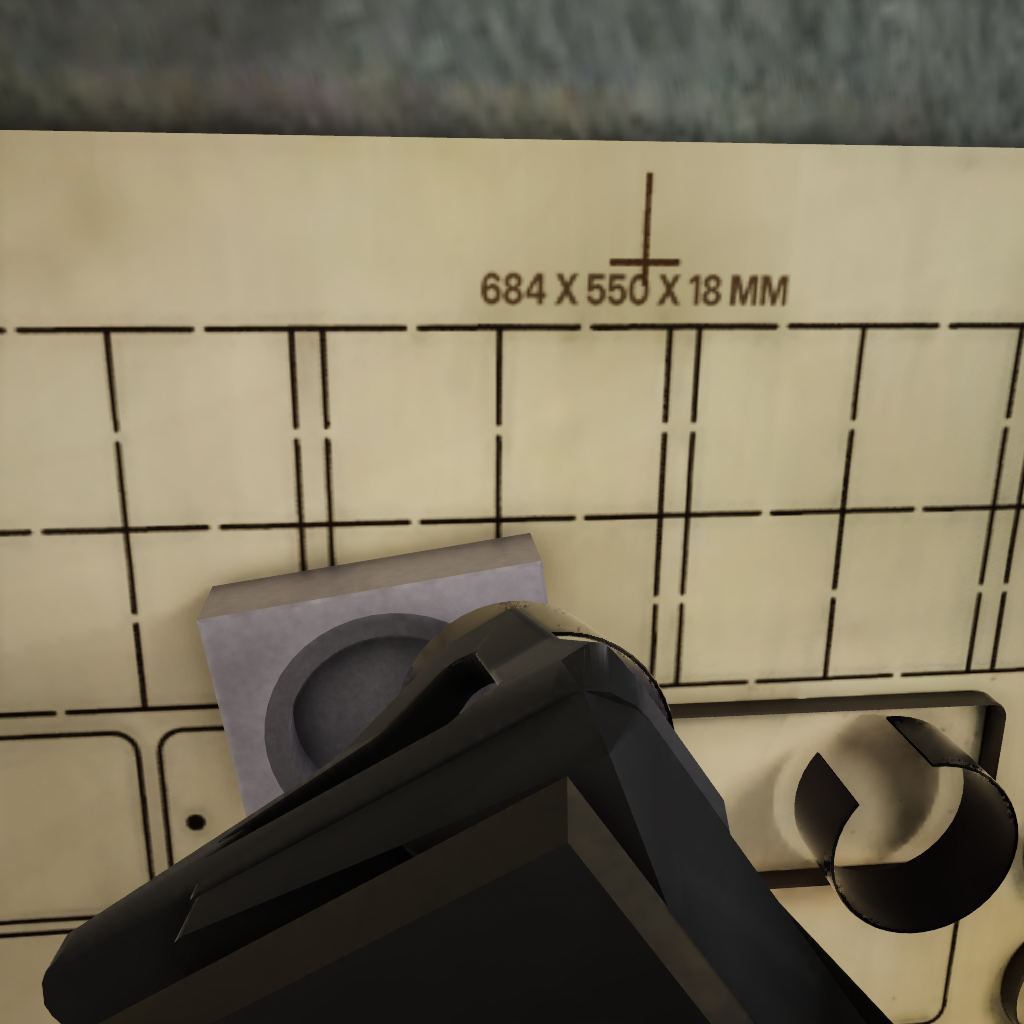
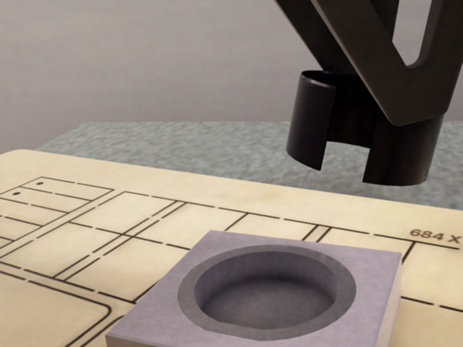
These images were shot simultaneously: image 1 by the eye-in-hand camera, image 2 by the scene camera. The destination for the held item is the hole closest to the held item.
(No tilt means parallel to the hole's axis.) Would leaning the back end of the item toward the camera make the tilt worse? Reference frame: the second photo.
No
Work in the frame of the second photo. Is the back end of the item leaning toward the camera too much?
No
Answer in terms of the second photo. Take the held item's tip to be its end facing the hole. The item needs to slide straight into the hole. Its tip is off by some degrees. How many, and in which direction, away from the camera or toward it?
3 degrees, toward the camera.
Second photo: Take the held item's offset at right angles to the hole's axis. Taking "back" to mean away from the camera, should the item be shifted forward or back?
forward
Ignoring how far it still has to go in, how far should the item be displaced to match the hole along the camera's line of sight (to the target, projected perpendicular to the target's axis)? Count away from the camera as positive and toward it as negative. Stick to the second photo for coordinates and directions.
-11.1 mm
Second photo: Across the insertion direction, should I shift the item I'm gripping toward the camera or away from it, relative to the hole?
I should shift it toward the camera.
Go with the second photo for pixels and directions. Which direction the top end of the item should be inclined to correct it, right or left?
It should be inclined to the left.
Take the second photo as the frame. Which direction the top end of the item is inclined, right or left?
It is inclined to the right.
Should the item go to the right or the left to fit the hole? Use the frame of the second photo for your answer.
It should go to the left.
